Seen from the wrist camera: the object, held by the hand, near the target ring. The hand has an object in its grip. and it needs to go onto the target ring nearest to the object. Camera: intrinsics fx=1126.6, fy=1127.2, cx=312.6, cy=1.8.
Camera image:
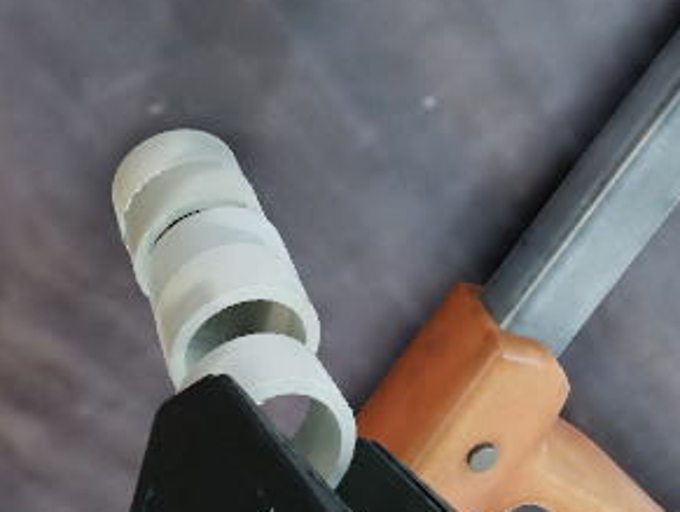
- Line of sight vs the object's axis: 40 deg
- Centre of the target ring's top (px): (246, 351)
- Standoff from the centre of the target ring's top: 9.4 mm
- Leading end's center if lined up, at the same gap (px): (264, 401)
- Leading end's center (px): (248, 406)
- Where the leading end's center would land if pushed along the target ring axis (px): (231, 356)
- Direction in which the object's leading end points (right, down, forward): [-0.36, -0.27, 0.89]

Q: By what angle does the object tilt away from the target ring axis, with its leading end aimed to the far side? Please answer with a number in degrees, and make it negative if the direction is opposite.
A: 7

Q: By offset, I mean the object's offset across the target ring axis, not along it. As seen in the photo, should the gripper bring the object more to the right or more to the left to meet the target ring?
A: It should bring it more to the right.
